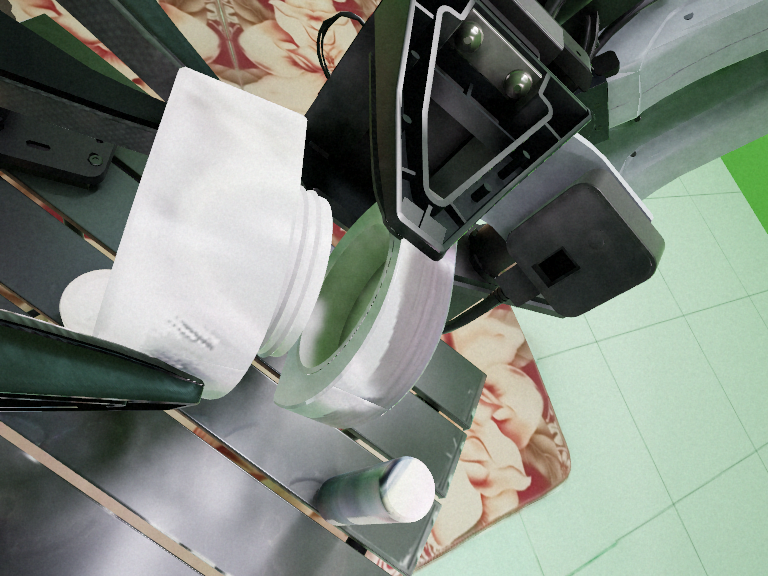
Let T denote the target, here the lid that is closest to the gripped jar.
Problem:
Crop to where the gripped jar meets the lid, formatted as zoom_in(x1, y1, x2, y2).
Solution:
zoom_in(50, 100, 450, 500)
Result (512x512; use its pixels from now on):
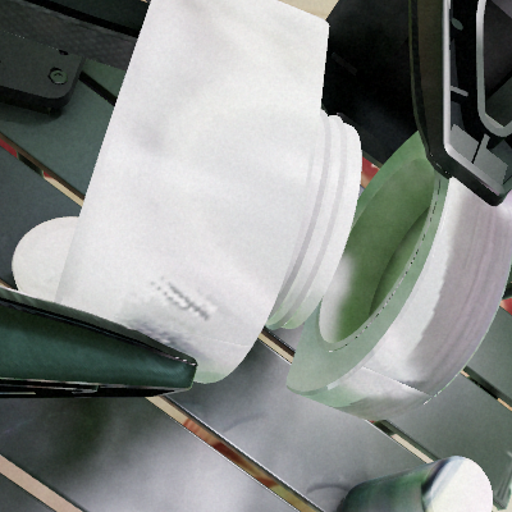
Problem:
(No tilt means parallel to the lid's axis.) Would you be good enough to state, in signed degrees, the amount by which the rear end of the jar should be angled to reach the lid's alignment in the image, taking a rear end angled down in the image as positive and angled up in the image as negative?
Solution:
-11°
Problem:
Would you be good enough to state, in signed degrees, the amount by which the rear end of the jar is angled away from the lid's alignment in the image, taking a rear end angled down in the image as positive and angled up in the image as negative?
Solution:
+11°
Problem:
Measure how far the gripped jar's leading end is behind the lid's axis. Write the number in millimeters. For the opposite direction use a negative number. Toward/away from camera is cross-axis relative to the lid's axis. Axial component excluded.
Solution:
-5.4
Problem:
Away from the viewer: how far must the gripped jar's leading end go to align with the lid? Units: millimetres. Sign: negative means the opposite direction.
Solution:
5.4
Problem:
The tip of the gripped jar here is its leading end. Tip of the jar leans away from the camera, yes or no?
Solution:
Yes
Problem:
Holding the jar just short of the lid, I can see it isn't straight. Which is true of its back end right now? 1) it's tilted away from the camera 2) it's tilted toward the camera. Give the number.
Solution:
2
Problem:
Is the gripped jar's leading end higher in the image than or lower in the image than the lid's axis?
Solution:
lower
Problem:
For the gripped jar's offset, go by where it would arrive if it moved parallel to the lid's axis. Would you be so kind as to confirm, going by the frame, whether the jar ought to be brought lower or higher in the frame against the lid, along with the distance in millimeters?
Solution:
Higher, 1.5 mm
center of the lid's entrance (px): [372, 247]
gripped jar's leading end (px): [314, 225]
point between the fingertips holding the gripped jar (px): [211, 193]
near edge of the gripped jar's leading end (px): [346, 241]
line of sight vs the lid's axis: 72 degrees
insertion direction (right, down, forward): [0.81, 0.46, 0.37]
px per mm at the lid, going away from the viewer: 1.6
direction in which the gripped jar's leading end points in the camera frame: [0.85, 0.27, 0.45]
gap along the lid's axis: 12.6 mm
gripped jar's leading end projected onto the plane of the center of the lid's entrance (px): [376, 258]
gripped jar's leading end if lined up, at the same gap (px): [312, 214]
